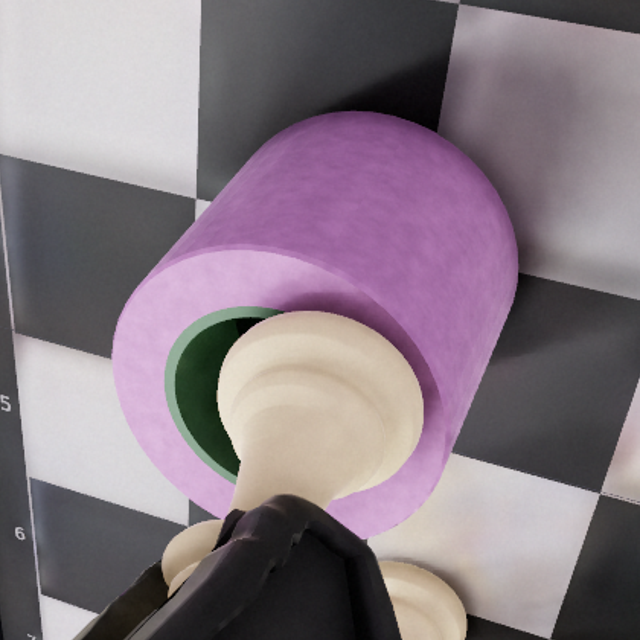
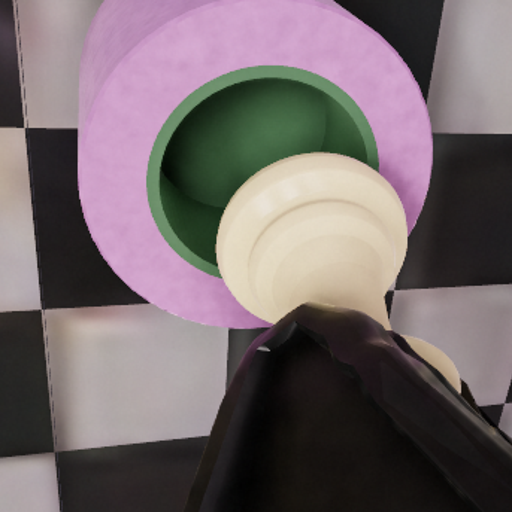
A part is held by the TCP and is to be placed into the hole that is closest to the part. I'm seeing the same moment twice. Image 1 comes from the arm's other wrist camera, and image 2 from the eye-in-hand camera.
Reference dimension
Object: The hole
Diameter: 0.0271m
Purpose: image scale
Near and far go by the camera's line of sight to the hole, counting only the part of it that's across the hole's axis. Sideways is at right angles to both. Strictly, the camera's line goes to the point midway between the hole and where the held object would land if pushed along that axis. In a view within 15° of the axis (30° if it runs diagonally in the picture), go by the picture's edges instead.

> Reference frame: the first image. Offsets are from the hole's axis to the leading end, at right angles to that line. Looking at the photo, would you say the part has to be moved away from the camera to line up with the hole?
Yes

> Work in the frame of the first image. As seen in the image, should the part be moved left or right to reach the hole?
Left

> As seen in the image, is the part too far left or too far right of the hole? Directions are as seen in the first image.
Too far right

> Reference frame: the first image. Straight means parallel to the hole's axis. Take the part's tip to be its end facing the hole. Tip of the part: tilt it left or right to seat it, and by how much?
Right by 4°

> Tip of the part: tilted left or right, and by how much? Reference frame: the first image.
Left by 4°
